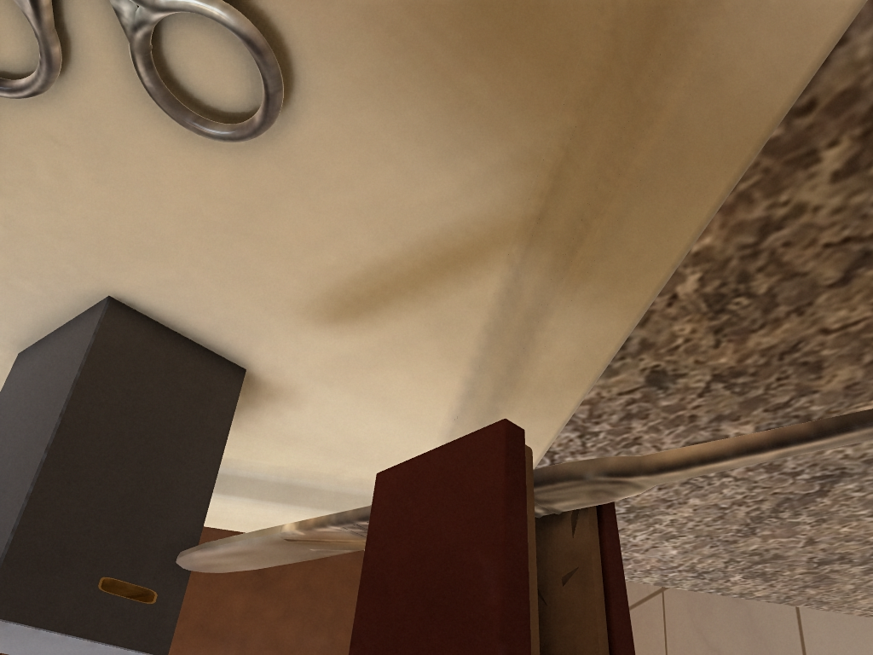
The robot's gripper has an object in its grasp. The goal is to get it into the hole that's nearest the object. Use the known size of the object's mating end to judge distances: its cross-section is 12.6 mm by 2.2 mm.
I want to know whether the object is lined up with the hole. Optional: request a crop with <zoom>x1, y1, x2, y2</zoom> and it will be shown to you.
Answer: <zoom>0, 275, 380, 655</zoom>
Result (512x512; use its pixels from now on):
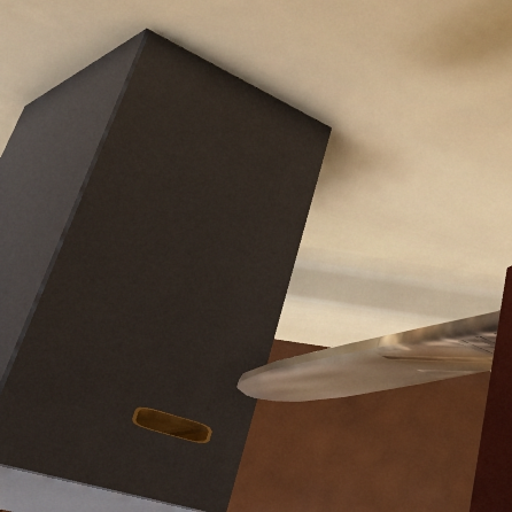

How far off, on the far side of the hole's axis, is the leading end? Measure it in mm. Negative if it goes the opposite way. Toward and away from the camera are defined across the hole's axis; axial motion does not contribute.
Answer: -4

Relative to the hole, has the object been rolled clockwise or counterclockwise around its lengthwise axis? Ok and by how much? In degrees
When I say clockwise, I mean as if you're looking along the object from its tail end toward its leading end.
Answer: Clockwise, 1°

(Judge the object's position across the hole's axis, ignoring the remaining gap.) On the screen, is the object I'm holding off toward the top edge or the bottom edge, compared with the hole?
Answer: top

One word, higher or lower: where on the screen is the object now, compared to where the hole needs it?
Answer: higher

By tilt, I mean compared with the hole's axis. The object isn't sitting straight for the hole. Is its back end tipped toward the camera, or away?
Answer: Toward

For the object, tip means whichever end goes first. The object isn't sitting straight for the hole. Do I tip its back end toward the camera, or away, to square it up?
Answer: Away
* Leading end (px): (251, 391)
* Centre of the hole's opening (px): (173, 425)
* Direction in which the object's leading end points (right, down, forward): [-0.71, 0.30, 0.63]
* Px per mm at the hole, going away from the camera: 5.6
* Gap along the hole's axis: 32 mm
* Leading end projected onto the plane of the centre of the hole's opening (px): (146, 411)
